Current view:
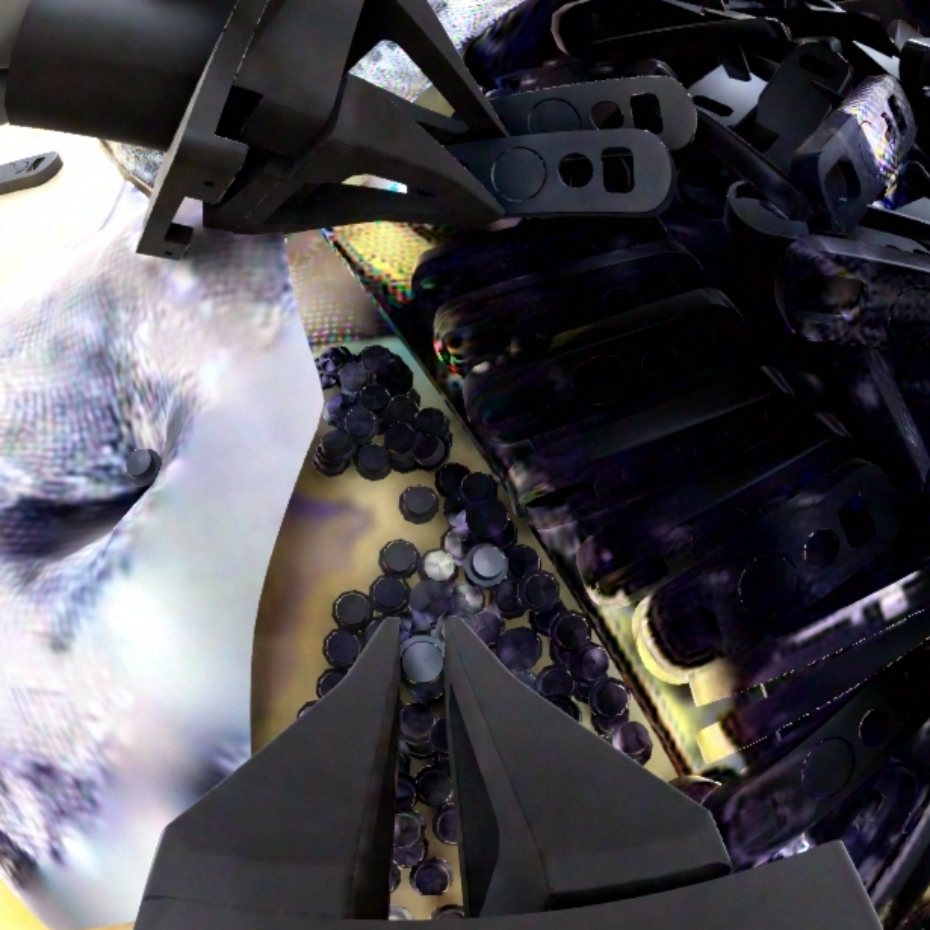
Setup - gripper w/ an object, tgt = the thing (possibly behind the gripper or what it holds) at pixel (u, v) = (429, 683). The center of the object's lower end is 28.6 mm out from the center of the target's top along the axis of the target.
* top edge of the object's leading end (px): [421, 635]
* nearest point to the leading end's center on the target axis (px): [436, 680]
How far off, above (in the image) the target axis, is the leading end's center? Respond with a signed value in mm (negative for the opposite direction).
3.8
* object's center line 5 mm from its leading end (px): [422, 662]
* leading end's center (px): [421, 663]
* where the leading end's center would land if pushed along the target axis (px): [417, 669]
